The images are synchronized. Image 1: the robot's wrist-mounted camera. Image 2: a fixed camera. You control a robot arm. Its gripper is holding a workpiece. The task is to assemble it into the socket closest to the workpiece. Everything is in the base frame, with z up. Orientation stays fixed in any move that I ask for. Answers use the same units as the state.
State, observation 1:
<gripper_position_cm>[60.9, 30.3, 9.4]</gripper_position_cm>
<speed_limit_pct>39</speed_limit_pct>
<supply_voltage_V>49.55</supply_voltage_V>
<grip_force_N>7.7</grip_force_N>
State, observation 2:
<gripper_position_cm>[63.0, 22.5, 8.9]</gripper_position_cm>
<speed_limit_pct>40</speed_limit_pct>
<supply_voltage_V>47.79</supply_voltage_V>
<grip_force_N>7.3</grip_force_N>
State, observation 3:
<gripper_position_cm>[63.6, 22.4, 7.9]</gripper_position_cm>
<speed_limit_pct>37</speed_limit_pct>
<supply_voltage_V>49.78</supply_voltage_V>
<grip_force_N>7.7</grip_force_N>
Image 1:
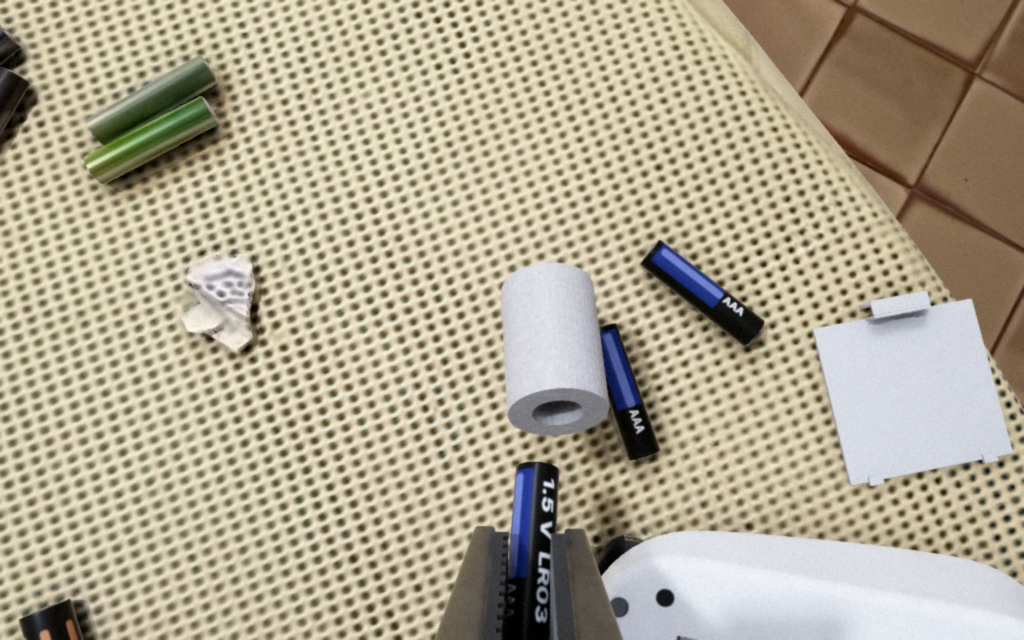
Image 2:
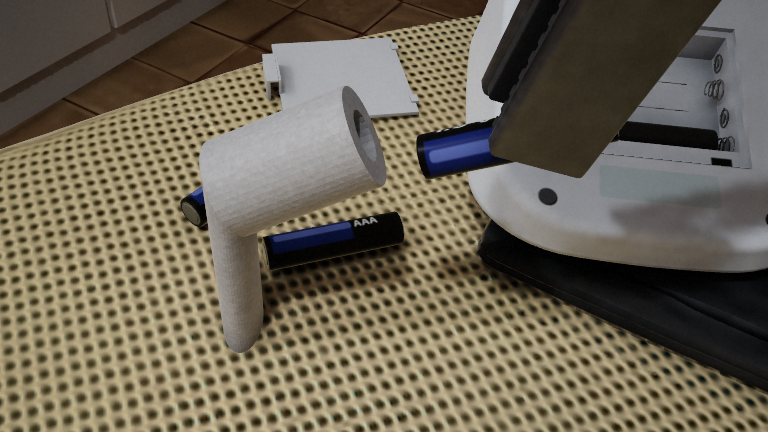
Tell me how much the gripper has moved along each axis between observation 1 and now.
[2.7, -7.9, -1.5]
